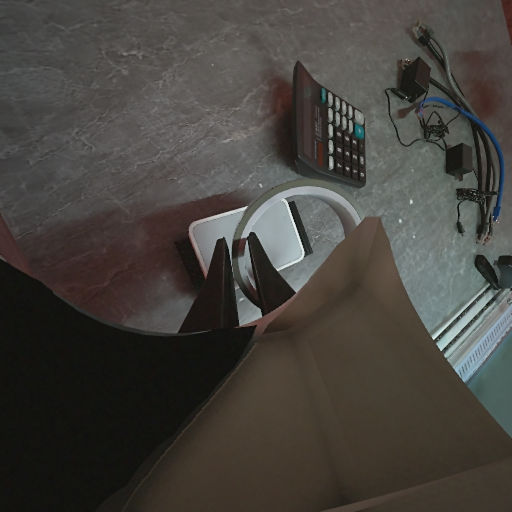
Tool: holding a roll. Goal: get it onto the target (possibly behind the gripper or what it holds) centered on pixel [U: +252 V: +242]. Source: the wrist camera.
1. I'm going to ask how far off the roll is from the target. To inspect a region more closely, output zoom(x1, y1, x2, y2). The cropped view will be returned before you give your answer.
zoom(120, 140, 430, 450)
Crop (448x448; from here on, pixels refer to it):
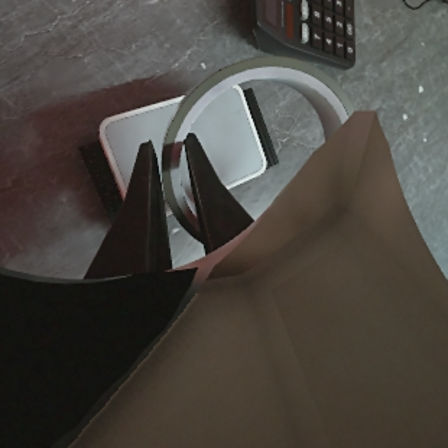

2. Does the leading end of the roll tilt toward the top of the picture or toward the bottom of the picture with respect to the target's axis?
up

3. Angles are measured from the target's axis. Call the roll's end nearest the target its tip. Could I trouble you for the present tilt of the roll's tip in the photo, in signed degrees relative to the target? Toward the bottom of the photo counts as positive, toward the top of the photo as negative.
-15°

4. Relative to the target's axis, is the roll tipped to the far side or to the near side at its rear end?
near side

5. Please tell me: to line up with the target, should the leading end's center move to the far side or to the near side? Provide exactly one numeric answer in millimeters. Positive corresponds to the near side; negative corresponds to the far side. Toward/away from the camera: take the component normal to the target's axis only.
13.6

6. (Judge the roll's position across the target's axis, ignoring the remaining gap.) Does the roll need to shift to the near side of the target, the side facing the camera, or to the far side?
near

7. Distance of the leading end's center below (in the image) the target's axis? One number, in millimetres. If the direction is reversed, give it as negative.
13.4

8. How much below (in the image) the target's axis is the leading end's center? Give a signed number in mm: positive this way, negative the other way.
13.4
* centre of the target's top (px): (192, 148)
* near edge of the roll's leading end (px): (162, 173)
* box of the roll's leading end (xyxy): [161, 60, 338, 239]
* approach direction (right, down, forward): [-0.33, 0.04, 0.94]
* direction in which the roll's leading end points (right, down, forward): [-0.12, -0.28, 0.95]
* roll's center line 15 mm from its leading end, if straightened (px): (271, 156)
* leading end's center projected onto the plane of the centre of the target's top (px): (215, 164)
